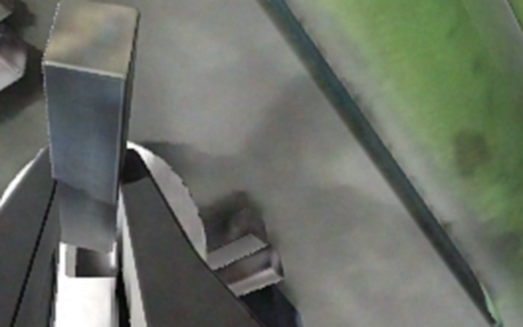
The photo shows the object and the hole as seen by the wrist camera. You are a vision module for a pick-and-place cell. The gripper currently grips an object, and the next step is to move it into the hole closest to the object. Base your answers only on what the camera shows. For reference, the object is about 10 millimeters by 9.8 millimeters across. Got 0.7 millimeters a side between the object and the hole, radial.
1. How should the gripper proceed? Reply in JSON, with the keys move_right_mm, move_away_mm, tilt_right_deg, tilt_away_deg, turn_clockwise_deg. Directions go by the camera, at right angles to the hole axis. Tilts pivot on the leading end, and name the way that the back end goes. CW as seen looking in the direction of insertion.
{"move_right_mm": -0.7, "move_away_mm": 0.7, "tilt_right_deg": -6, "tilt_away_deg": 1, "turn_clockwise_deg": -9}
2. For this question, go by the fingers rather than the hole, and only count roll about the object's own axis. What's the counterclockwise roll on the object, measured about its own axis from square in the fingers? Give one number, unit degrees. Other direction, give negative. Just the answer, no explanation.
-9.2
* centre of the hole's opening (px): [94, 244]
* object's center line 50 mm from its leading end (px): [92, 75]
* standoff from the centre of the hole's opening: 1.5 cm
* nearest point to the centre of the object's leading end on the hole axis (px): [85, 216]
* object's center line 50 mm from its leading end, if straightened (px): [48, 79]
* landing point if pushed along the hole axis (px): [98, 246]
